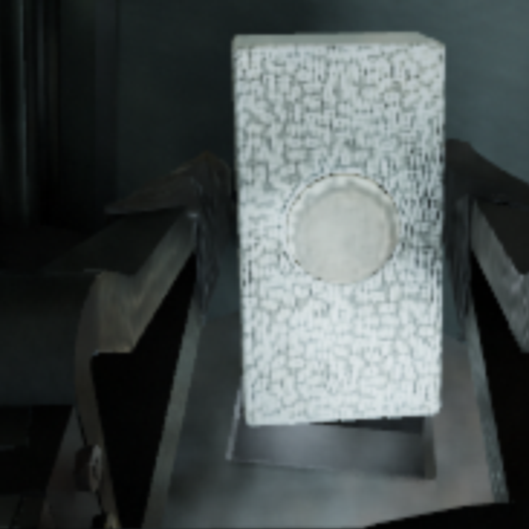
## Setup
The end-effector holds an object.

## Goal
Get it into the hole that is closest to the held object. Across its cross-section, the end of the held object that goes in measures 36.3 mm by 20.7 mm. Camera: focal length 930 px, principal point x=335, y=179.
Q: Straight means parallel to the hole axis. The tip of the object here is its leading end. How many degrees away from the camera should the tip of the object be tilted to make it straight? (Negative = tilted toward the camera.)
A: 15°
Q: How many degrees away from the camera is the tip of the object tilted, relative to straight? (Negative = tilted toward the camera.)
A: -15°
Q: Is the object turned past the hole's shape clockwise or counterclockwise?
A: counterclockwise
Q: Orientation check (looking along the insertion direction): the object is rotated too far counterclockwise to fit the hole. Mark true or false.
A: True
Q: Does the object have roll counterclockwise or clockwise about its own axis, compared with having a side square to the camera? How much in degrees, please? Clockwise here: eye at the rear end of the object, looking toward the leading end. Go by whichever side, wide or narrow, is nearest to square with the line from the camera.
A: 7° counterclockwise
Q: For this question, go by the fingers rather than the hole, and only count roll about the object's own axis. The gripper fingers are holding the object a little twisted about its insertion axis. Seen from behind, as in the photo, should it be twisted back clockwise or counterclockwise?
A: Clockwise
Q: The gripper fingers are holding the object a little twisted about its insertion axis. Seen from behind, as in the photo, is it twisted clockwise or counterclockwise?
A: Counterclockwise
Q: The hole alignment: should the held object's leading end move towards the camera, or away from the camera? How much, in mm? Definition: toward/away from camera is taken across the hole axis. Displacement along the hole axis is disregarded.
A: 0.5 mm away
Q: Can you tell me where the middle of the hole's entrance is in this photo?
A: x=333, y=424
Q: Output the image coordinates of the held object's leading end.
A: x=337, y=396
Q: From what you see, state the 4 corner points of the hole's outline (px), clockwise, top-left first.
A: x=241, y=374, x=430, y=392, x=437, y=480, x=225, y=460
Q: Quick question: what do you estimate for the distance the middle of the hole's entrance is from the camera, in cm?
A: 19.1 cm
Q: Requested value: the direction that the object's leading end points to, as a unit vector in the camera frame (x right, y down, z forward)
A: [0.01, 0.97, 0.23]
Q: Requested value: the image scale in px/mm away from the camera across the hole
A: 3.6
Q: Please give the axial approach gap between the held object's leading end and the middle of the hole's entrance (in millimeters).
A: 7.7
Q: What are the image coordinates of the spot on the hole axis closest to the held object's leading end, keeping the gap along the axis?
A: x=337, y=394
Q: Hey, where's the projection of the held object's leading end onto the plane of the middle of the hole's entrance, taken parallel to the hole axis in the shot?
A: x=333, y=426
